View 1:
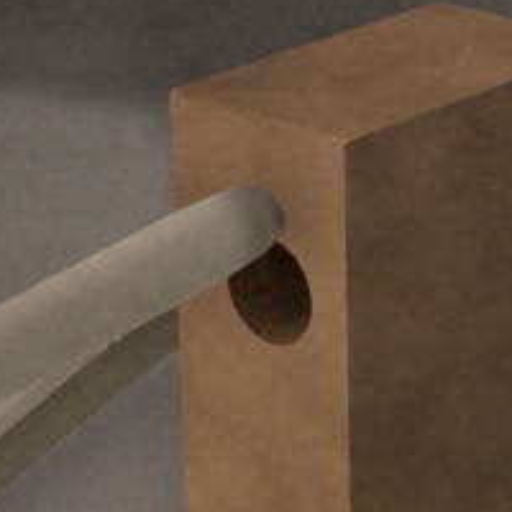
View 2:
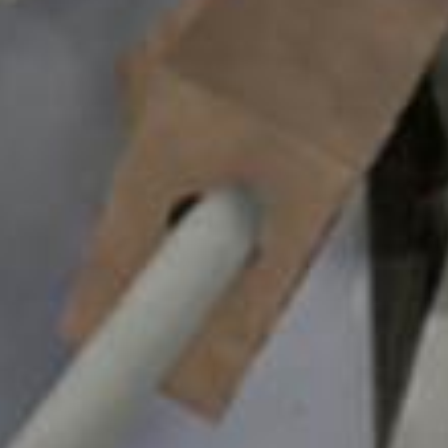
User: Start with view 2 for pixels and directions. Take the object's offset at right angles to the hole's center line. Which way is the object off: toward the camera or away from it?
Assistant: Toward the camera, 9 mm.
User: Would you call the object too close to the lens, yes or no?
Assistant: Yes
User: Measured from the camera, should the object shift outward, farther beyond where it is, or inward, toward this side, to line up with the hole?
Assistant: Outward
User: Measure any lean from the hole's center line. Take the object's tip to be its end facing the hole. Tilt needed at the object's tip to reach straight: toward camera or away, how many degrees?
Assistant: Away, 9°
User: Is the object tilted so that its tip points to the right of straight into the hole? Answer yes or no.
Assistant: yes
